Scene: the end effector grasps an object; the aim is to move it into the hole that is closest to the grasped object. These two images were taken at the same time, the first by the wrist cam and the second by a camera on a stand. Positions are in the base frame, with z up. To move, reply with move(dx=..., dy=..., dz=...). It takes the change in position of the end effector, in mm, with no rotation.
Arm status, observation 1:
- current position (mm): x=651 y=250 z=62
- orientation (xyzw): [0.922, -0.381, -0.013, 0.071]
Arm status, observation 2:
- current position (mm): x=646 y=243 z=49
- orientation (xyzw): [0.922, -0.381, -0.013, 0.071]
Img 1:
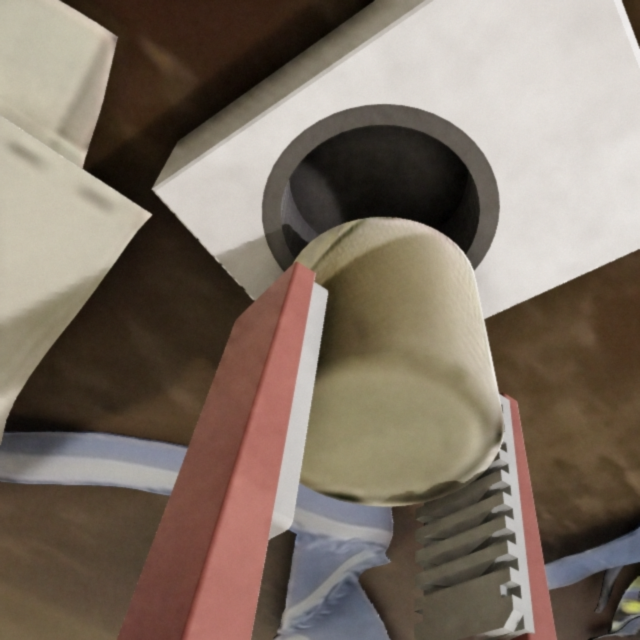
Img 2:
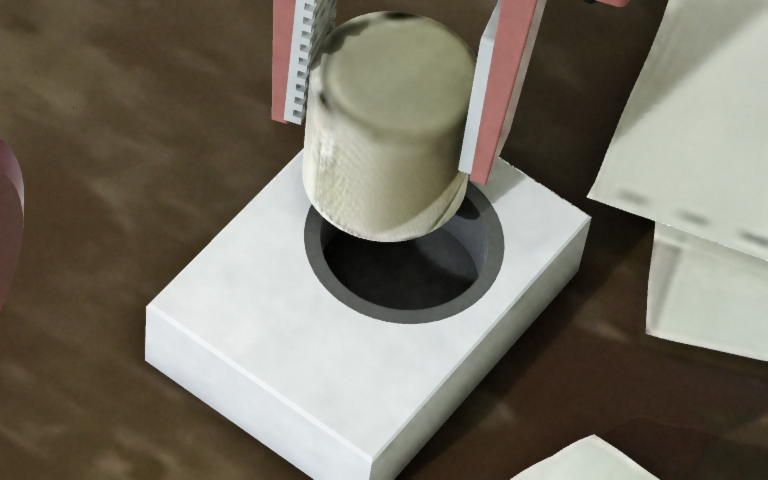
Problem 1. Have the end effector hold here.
move(dx=0, dy=0, dz=0)

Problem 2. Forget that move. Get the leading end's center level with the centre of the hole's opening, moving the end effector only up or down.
move(dx=0, dy=0, dz=-6)

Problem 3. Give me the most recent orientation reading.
[0.922, -0.381, -0.013, 0.071]
